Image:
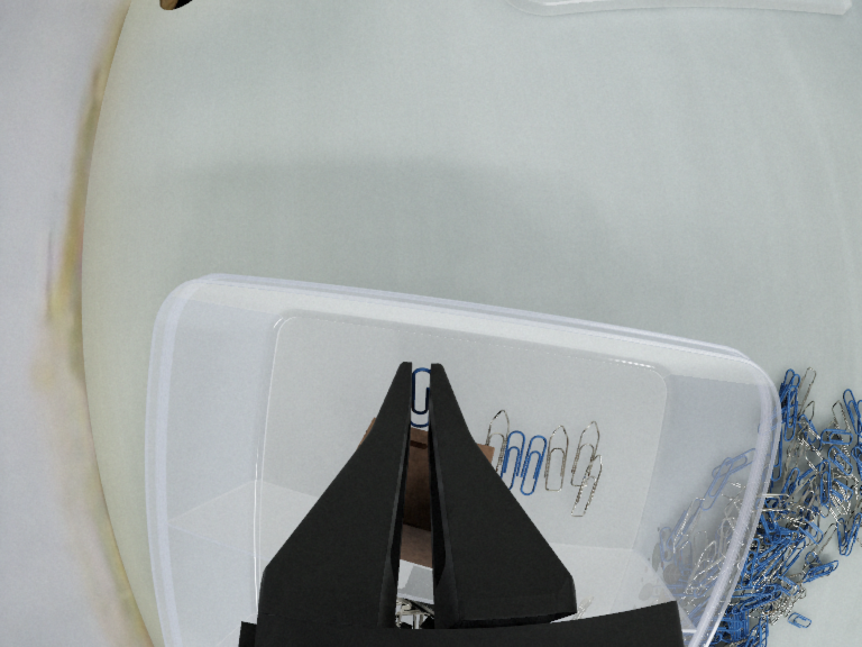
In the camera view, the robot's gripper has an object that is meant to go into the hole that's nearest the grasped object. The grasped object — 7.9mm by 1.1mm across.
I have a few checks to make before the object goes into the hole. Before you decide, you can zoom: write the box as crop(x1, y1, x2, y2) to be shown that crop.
crop(370, 370, 490, 490)
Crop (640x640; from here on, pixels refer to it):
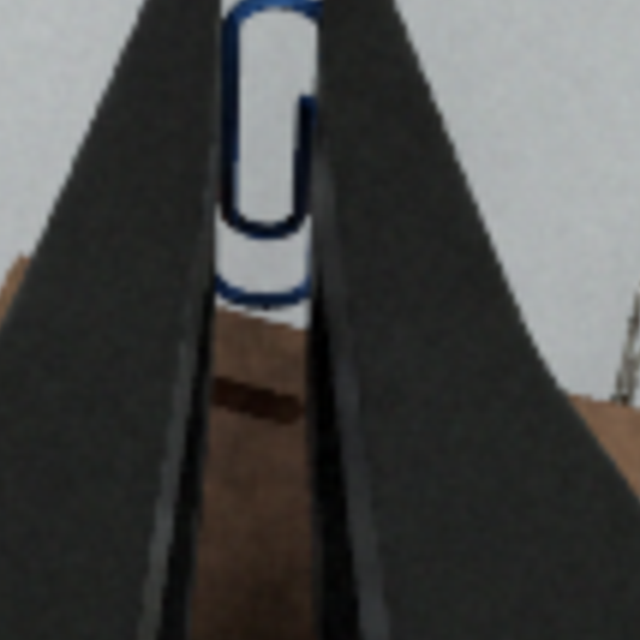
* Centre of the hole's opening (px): [233, 395]
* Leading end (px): [260, 306]
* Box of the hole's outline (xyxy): [163, 367, 304, 424]
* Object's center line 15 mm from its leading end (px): [266, 150]
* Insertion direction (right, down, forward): [-0.05, 0.82, 0.57]
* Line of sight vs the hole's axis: 39°
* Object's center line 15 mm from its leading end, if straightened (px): [267, 137]
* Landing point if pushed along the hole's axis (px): [259, 350]
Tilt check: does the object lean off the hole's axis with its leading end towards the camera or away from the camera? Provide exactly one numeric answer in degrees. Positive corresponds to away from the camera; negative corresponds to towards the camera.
+4
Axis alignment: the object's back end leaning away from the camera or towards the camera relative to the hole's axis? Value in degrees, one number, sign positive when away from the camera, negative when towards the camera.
-4
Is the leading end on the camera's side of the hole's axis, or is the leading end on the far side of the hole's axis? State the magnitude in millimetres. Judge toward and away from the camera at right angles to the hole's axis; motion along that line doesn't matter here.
3.9 mm to the far side
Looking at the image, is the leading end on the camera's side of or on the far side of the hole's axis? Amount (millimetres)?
3.9 mm to the far side
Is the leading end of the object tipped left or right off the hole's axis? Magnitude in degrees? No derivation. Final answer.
0°
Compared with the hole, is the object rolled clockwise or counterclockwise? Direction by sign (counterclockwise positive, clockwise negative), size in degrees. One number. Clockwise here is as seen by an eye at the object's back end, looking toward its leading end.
+14
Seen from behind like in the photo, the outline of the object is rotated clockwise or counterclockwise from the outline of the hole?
counterclockwise
